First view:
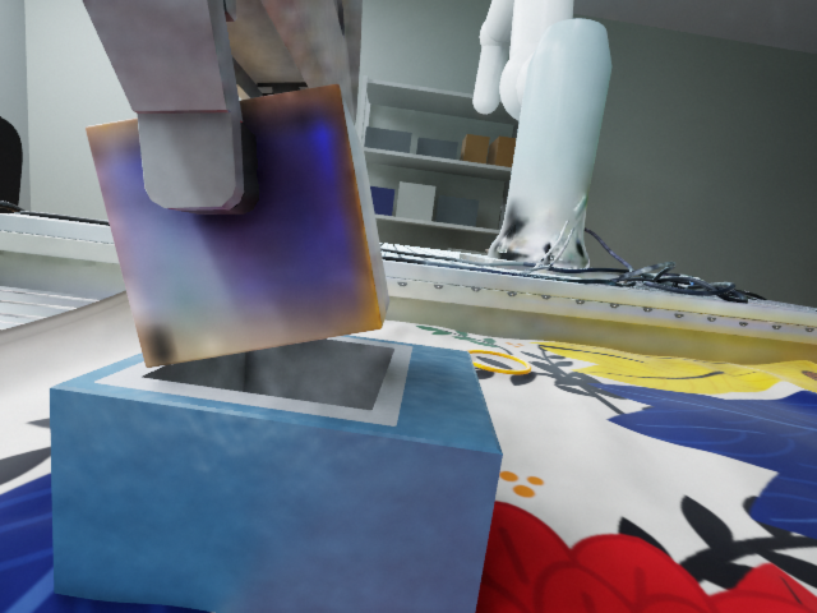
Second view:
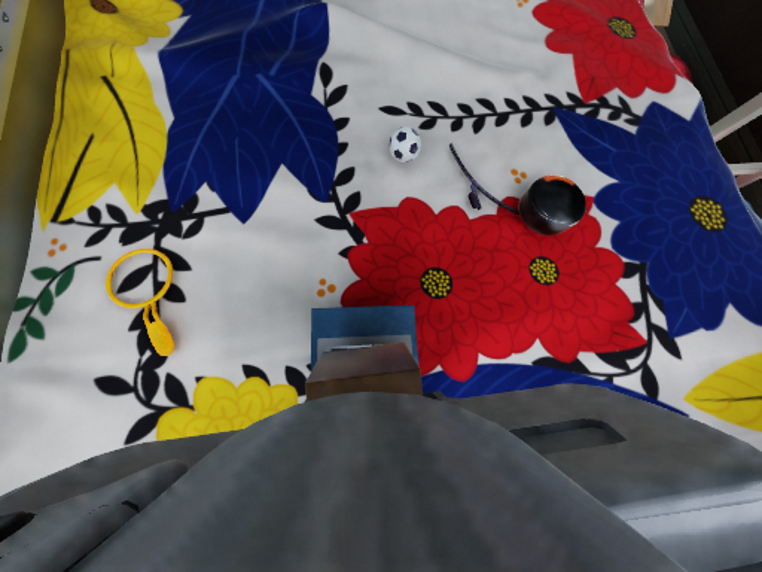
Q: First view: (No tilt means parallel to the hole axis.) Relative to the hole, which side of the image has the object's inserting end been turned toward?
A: Right
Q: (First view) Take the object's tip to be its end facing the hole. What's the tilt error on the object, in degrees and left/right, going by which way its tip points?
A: 15.4° right
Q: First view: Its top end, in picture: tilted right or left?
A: left
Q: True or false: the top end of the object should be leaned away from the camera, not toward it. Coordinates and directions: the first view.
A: False
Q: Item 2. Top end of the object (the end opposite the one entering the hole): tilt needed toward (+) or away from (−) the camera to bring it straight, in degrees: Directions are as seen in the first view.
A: 6.6°
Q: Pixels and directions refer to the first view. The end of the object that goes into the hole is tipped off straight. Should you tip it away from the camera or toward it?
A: away
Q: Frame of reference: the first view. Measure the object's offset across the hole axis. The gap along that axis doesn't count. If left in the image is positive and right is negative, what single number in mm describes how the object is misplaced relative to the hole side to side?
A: +0.6 mm
